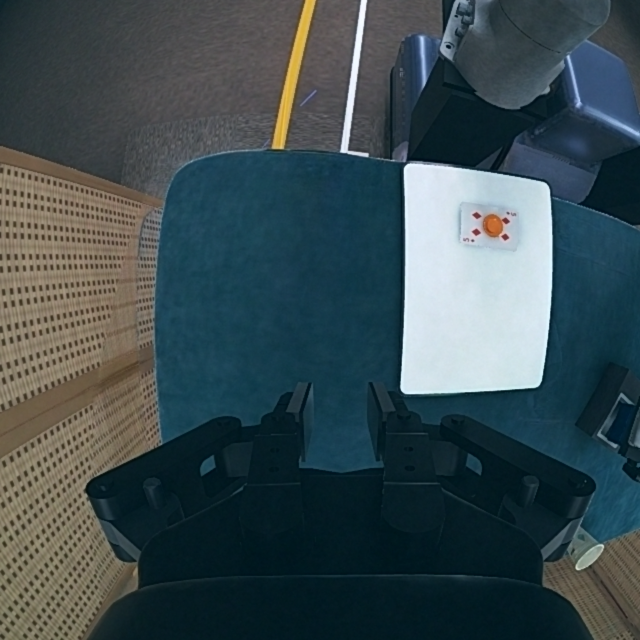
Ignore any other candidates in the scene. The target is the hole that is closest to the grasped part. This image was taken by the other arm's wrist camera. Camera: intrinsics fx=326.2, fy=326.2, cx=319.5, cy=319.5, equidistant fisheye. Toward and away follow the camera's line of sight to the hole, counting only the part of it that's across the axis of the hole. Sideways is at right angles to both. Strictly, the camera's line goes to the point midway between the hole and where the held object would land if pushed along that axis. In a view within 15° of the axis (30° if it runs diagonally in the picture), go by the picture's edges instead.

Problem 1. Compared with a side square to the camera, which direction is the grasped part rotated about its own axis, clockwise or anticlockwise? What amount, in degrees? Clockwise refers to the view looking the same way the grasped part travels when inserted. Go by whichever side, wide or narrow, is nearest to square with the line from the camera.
8 degrees clockwise
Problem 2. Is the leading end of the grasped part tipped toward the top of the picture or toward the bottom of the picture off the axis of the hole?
down
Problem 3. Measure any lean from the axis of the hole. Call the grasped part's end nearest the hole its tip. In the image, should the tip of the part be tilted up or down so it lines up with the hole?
up
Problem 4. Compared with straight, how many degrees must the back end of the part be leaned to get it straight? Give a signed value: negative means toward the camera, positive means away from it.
+23°
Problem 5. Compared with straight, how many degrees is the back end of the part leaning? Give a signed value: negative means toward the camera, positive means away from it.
-23°
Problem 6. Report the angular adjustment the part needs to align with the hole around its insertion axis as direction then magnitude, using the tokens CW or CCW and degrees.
CW 6
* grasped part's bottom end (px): (626, 427)
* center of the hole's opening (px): (618, 421)
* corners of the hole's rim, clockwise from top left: (621, 396), (635, 410), (616, 444), (600, 433)
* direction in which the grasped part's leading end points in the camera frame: [0.33, 0.16, 0.93]
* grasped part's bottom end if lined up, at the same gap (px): (626, 426)
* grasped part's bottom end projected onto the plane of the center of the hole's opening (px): (618, 422)
